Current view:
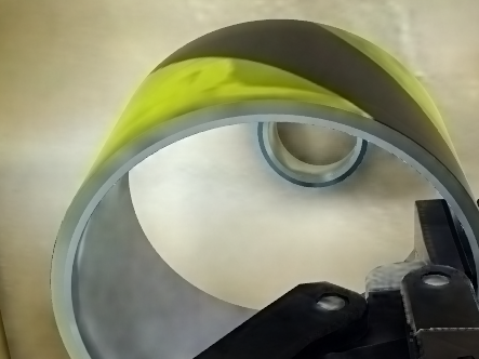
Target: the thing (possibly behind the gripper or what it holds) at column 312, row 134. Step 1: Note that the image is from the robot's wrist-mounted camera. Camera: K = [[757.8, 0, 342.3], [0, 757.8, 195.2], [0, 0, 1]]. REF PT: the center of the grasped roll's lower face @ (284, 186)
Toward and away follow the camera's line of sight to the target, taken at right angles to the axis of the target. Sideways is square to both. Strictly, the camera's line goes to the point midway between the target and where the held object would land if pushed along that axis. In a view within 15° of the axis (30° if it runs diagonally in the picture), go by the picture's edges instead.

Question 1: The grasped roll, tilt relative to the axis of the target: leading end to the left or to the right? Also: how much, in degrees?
11.6 deg left
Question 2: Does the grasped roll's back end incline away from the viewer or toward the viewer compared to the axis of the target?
Away
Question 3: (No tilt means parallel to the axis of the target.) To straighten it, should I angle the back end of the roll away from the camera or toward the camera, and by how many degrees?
Toward the camera, 1.8 degrees
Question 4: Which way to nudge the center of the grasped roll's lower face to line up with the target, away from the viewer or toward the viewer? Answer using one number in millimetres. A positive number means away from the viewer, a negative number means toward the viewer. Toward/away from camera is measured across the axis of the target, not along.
-2
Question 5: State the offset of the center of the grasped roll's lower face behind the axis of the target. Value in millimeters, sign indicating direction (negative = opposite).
2
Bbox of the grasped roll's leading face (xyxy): [111, 18, 452, 323]
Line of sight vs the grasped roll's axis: 26.9 deg
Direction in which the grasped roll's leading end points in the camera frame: [-0.04, -0.46, 0.89]
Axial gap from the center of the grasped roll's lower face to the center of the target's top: 43 mm
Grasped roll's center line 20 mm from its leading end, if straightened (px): (267, 215)
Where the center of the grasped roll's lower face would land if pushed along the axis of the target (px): (311, 140)
